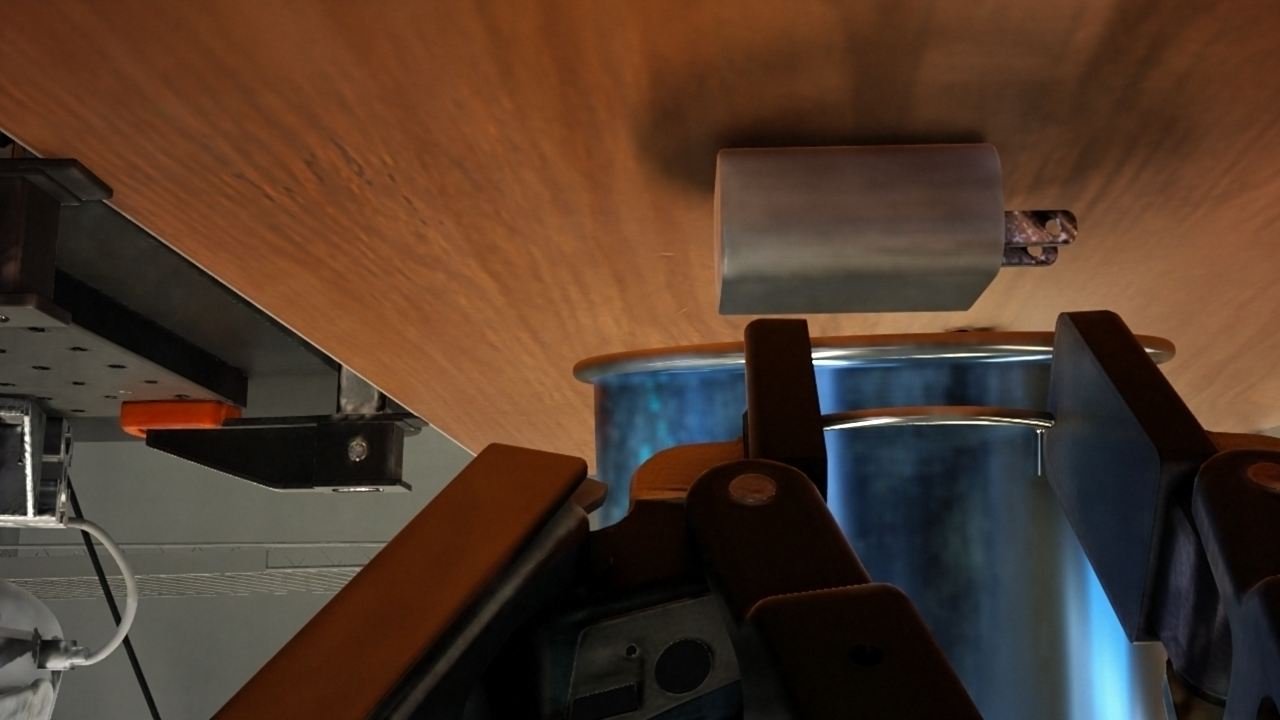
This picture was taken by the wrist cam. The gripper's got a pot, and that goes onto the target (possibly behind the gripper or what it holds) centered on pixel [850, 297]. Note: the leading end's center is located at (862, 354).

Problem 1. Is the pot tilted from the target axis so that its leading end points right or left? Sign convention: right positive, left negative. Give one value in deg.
1
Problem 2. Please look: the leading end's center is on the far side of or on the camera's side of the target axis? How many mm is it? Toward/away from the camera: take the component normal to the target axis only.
Camera's side, 12.4 mm
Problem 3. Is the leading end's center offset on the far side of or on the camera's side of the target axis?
Camera's side
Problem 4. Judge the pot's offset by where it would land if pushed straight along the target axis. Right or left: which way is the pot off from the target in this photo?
It's off to the right.
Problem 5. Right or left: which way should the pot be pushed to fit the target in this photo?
It should be pushed to the left.
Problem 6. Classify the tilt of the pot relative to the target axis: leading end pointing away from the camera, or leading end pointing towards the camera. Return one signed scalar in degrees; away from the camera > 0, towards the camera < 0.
-9
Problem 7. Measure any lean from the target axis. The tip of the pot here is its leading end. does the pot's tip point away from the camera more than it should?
no
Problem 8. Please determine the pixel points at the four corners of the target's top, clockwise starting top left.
(718, 276), (1005, 271), (968, 315), (714, 320)
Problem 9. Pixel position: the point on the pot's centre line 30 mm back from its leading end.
(869, 535)
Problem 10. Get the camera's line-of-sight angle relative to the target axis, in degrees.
75°
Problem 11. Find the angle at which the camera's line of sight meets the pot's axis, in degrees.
87°
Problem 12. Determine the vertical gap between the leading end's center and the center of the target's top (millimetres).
13.2 mm
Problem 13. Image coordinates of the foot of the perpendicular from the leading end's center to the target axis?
(854, 370)
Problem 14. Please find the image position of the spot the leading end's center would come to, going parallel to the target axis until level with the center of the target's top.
(859, 278)
